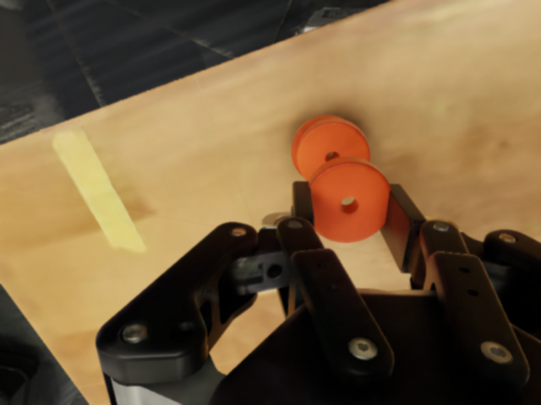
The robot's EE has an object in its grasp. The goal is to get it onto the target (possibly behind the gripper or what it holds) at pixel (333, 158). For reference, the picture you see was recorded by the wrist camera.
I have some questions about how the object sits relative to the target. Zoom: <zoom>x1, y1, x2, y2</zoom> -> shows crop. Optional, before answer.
<zoom>220, 100, 400, 280</zoom>
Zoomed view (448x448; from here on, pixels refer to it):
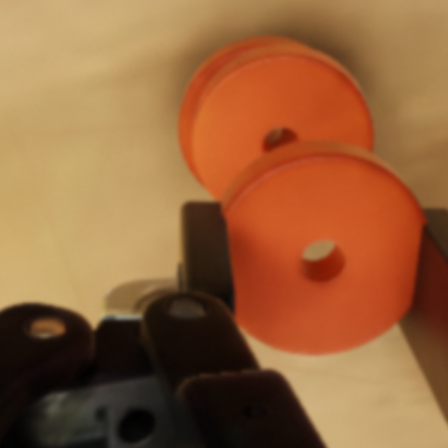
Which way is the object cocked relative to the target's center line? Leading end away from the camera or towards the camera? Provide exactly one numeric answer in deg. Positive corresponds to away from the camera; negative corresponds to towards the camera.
2
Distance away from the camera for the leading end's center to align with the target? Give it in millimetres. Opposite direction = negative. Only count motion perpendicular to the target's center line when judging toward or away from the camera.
-8
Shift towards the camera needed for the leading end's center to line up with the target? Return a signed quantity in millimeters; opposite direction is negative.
8
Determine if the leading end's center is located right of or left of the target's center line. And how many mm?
Right, 4 mm
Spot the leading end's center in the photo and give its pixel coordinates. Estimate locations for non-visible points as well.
(312, 238)
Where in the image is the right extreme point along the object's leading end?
(416, 223)
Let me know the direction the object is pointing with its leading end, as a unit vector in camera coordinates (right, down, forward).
[0.03, -0.37, 0.93]
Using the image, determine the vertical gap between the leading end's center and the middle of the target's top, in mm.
30 mm
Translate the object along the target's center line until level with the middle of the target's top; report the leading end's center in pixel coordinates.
(303, 179)
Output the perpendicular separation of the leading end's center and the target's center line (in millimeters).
9 mm
